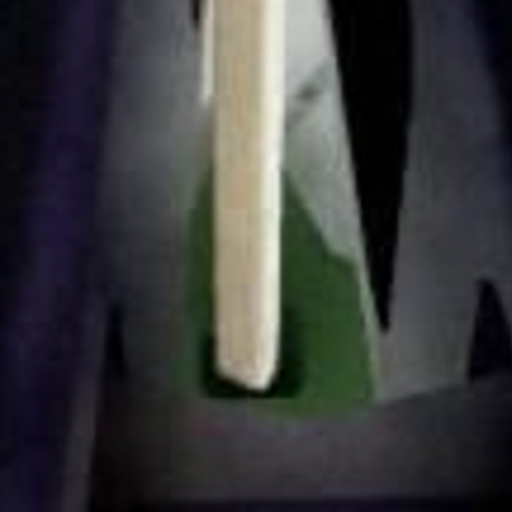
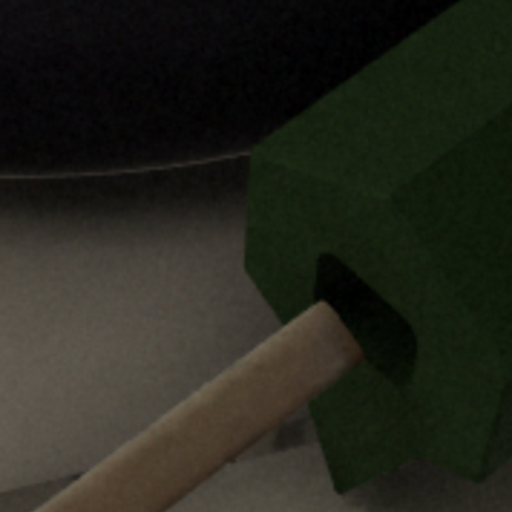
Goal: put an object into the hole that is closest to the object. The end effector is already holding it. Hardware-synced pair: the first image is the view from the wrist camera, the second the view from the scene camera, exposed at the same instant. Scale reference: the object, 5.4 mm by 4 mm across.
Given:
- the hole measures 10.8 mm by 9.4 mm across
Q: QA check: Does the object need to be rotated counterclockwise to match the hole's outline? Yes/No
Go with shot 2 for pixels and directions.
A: Yes

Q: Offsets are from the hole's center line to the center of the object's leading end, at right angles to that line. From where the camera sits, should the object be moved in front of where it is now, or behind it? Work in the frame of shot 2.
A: behind

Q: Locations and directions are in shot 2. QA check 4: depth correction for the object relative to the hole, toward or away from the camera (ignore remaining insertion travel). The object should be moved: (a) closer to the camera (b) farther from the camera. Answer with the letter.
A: b

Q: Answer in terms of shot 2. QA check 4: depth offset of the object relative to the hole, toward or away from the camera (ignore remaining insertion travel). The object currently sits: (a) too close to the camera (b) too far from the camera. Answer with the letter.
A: a
